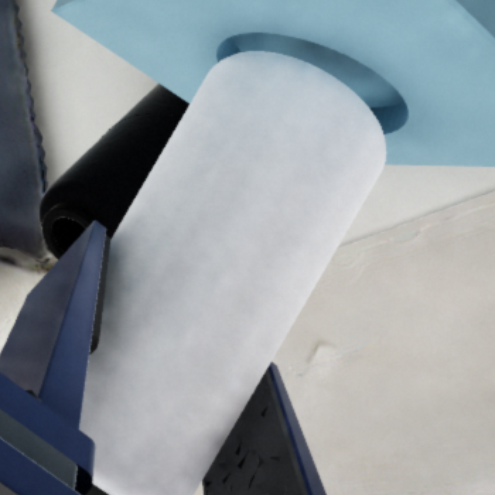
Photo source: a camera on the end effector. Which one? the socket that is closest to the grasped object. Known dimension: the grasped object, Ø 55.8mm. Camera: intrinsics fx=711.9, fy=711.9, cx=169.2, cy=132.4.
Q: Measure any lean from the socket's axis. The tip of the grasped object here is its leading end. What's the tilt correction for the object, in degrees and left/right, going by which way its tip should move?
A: 7° left
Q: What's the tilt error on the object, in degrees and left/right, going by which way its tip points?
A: 7° right
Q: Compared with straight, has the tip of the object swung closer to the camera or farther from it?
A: farther
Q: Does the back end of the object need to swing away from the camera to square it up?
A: Yes
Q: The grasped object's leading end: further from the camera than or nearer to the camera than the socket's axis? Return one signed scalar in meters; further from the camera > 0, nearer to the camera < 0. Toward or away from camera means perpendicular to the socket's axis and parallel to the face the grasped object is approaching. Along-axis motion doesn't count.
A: -0.0004
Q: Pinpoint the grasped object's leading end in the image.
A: [297, 114]
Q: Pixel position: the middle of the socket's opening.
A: [308, 88]
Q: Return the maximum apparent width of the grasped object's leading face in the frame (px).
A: 187 px
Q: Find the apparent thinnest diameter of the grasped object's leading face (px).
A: 100 px
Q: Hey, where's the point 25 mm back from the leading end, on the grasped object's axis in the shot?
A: [258, 181]
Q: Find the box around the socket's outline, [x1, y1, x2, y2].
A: [216, 32, 408, 135]
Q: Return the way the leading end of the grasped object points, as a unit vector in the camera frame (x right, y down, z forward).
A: [0.51, -0.75, 0.43]
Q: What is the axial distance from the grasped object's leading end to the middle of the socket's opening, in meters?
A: 0.0091 m
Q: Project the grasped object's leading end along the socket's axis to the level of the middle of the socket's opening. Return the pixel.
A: [308, 87]
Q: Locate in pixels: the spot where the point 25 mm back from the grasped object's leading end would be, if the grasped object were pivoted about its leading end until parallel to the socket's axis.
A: [265, 192]
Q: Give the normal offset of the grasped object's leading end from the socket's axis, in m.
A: 0.0004 m
